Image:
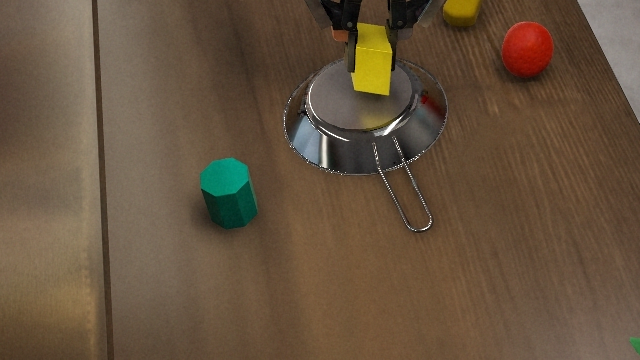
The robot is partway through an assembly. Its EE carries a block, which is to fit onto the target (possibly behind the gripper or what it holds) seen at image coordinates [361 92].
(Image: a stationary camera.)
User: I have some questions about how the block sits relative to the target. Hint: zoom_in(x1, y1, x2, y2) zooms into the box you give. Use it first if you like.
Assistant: zoom_in(240, 0, 500, 260)
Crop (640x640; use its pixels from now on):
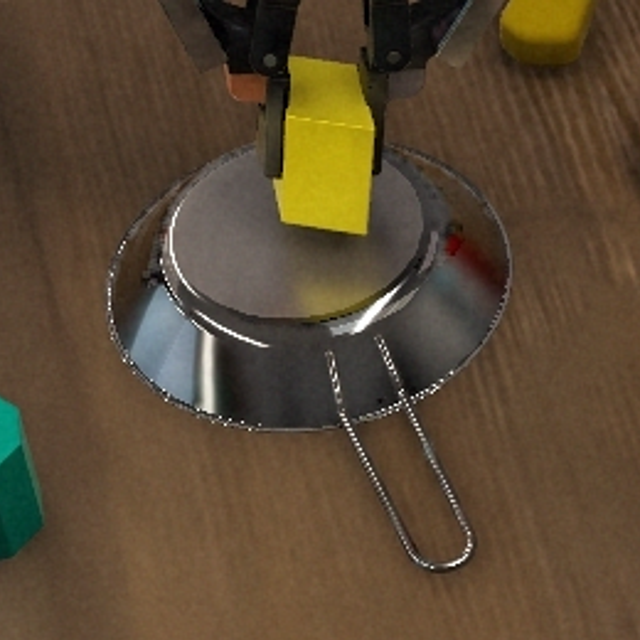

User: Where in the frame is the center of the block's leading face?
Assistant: [316, 196]

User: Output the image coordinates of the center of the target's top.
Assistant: [299, 227]

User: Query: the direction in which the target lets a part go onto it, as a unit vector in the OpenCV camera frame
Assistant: [0.13, 0.65, 0.75]

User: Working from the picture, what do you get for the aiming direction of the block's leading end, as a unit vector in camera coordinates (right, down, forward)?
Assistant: [-0.03, 0.79, 0.62]

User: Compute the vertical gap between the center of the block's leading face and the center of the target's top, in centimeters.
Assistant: 1.03 cm

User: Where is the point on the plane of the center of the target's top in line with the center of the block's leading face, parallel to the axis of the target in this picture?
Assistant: [319, 218]

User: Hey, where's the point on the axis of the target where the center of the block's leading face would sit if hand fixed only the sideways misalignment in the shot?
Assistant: [296, 205]

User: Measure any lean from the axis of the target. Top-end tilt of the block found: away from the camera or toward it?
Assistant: The top end is tilted 10° away from the camera.

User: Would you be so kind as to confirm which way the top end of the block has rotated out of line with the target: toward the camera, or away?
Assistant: Away

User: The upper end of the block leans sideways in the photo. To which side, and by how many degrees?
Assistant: Right, 10°
